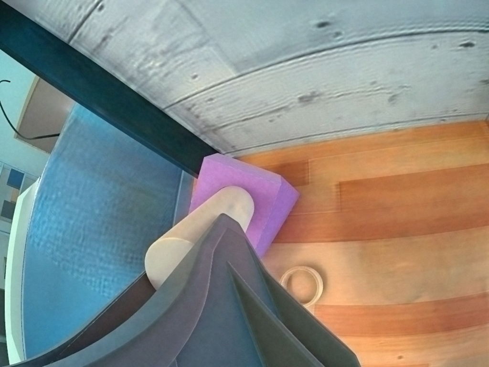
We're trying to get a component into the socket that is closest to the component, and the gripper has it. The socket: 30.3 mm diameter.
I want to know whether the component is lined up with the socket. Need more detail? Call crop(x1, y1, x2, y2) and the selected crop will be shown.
crop(180, 170, 280, 270)
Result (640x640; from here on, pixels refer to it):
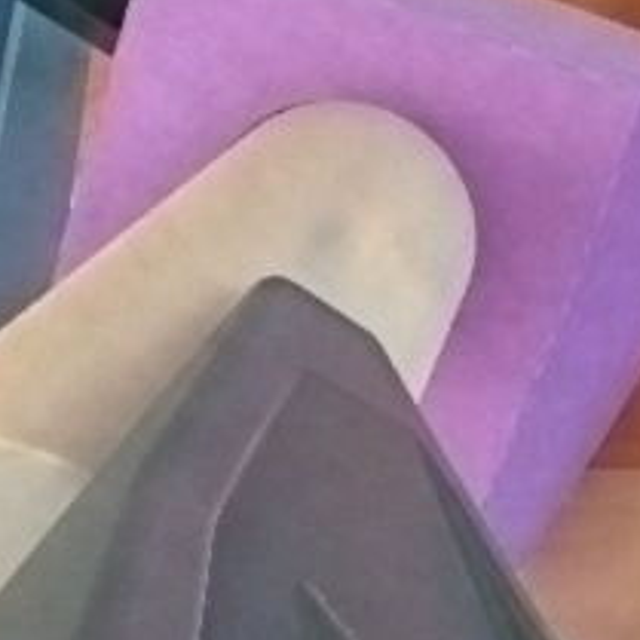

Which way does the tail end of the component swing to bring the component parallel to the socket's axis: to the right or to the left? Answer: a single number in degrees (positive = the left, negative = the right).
-1

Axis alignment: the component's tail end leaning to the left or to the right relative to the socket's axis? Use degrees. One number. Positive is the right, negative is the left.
-1

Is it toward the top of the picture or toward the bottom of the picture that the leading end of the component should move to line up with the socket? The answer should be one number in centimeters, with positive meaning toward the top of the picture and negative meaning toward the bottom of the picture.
-0.11

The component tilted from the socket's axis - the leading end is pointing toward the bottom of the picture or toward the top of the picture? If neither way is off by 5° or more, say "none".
none

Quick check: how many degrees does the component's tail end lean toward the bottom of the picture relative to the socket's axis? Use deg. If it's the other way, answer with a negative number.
-1

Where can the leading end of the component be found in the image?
(342, 232)

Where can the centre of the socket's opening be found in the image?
(333, 235)

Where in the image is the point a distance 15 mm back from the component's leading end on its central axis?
(311, 273)

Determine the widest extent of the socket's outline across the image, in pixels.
275 px

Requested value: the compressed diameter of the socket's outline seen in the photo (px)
255 px

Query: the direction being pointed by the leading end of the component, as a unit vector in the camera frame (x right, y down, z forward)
[0.16, -0.18, 0.97]

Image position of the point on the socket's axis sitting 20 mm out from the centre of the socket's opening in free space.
(295, 296)

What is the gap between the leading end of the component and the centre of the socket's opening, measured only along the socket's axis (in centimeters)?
0.20 cm

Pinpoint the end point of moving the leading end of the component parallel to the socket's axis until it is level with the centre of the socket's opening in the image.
(345, 226)

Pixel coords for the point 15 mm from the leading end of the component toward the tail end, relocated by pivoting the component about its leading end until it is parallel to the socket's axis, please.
(314, 276)
